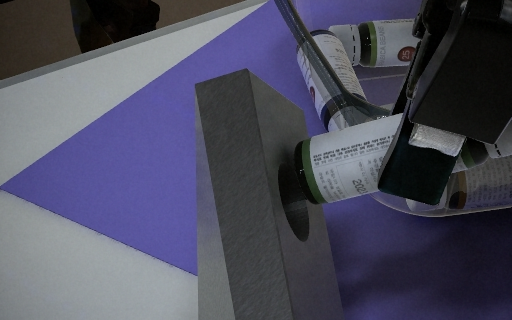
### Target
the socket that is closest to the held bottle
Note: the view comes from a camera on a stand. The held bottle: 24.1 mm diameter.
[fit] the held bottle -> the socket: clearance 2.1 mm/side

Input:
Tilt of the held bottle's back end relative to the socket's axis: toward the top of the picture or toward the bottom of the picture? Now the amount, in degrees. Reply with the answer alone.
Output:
Down, 1°

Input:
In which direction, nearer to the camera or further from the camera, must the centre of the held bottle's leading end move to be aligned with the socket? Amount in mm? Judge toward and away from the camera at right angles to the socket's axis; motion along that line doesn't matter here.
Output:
Nearer, 14.4 mm

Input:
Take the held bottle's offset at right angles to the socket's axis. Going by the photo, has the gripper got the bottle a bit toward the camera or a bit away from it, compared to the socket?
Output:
A bit away from the camera, 14.4 mm.
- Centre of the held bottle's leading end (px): [303, 174]
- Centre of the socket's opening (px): [294, 201]
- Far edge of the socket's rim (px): [305, 198]
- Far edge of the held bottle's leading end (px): [312, 172]
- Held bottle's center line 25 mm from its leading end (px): [371, 157]
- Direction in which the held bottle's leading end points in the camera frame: [-0.92, 0.24, 0.31]
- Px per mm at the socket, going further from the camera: 0.8
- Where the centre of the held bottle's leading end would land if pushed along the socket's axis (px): [298, 175]
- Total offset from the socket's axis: 16.6 mm
